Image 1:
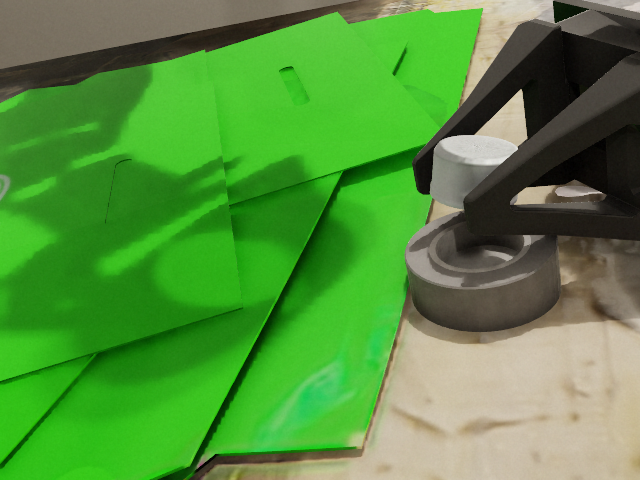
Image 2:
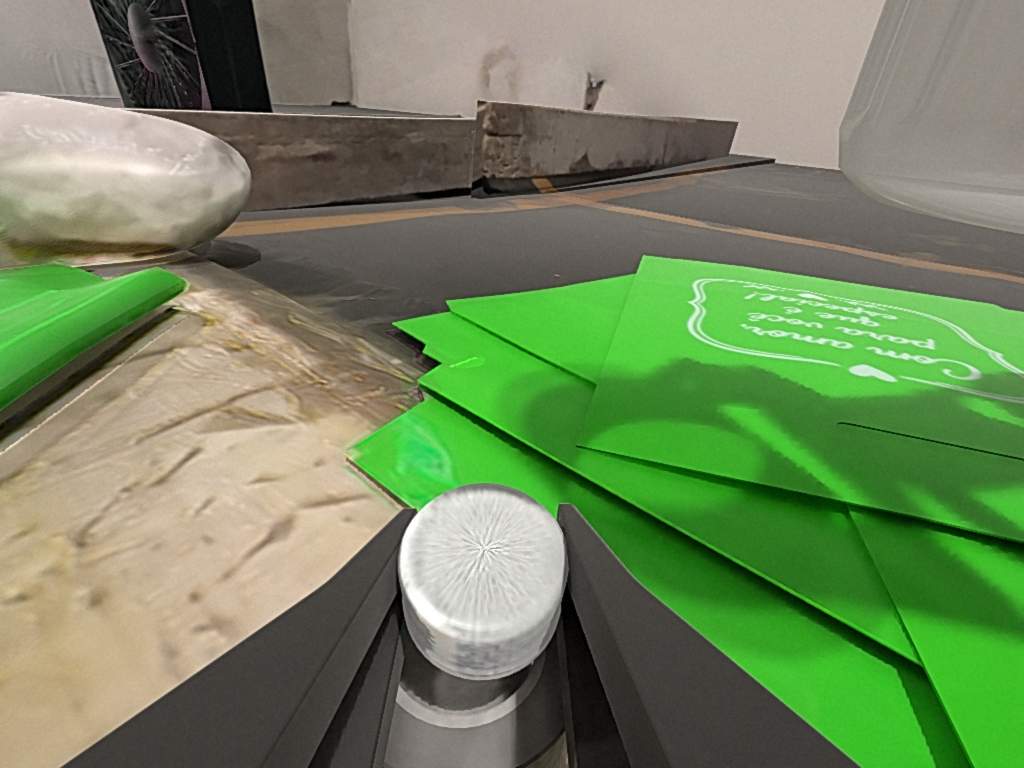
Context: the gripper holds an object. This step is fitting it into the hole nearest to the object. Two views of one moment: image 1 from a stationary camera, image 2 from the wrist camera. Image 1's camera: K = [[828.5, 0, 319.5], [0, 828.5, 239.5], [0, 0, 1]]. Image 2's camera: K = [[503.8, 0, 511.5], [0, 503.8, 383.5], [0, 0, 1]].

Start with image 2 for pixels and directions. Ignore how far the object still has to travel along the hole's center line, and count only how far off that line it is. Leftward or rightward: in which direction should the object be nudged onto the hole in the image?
Leftward
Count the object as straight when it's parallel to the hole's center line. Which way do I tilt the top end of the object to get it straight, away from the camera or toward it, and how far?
Away from the camera, 13 degrees
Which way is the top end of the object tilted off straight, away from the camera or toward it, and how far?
Toward the camera, 13 degrees
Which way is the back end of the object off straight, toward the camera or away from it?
Toward the camera, by 13°.
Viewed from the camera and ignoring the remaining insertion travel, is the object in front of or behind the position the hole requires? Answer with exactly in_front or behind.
in_front
